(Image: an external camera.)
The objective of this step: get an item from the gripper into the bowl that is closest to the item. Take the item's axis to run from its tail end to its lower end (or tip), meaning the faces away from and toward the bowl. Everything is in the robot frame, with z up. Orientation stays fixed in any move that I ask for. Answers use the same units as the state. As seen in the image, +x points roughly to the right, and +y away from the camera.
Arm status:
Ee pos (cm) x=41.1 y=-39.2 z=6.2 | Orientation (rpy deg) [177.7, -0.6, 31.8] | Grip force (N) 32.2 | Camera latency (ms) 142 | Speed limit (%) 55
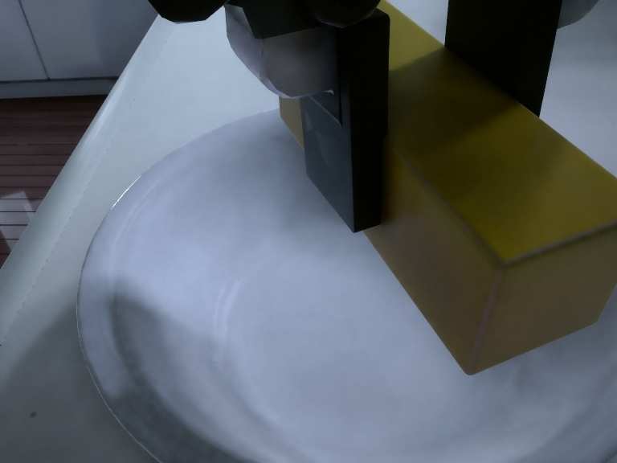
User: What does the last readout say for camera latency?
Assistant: 142 ms
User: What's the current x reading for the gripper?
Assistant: 41.1 cm
